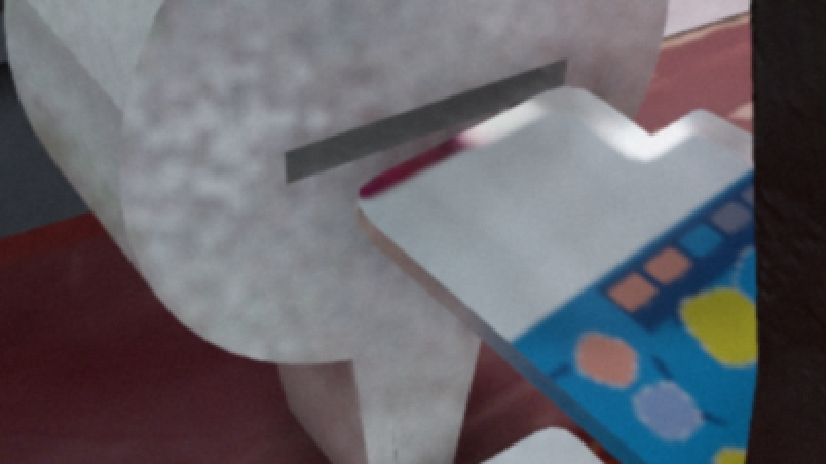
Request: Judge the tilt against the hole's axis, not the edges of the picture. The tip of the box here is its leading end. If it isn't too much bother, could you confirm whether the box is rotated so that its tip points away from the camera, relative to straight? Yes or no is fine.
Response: No

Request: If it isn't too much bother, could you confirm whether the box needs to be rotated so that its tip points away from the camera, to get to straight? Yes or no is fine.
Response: Yes

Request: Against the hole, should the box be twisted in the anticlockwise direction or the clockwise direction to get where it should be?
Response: anticlockwise

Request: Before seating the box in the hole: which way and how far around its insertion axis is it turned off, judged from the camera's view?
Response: clockwise 2°

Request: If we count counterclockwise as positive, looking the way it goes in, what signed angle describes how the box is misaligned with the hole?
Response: -2°
